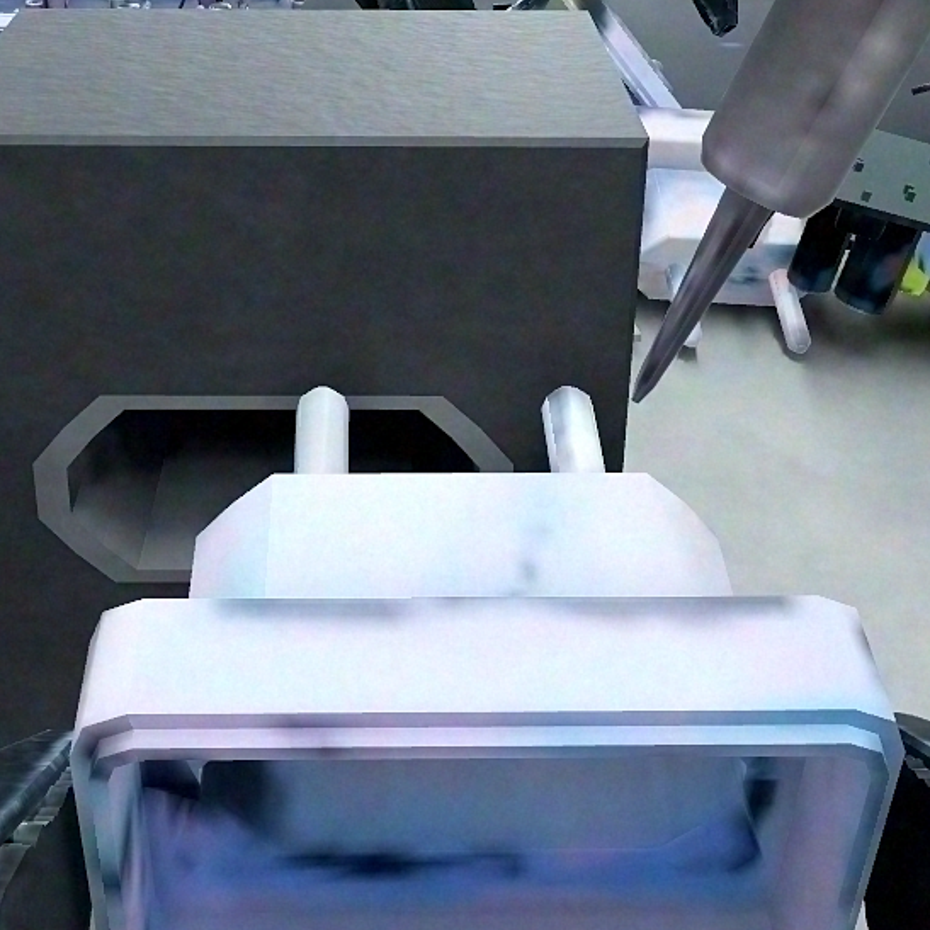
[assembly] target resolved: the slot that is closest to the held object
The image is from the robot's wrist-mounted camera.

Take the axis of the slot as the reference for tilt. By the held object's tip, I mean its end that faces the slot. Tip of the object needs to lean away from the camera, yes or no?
Yes

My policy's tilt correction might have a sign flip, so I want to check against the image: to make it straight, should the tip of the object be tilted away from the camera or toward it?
The tip should be tilted away from the camera.

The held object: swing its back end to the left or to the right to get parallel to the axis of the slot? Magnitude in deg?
Left, 1°

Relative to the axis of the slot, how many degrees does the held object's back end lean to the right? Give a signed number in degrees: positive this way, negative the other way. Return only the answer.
1

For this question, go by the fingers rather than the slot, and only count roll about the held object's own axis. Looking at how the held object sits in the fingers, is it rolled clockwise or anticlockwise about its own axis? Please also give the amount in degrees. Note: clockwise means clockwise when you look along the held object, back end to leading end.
Anticlockwise, 2°

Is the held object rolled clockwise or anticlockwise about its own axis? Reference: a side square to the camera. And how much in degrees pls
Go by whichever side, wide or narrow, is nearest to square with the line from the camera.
Clockwise, 5°

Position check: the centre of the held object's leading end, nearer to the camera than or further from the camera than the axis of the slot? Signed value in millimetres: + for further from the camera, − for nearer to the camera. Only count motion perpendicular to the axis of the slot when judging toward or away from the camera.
-16.4

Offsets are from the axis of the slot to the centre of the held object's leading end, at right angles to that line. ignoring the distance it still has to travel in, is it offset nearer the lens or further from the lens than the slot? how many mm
nearer the lens, 16.4 mm
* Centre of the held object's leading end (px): (444, 396)
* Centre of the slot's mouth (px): (274, 491)
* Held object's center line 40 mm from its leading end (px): (473, 789)
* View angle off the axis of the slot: 29°
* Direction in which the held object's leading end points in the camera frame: [-0.02, -0.61, 0.79]
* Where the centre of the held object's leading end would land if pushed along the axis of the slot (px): (438, 327)
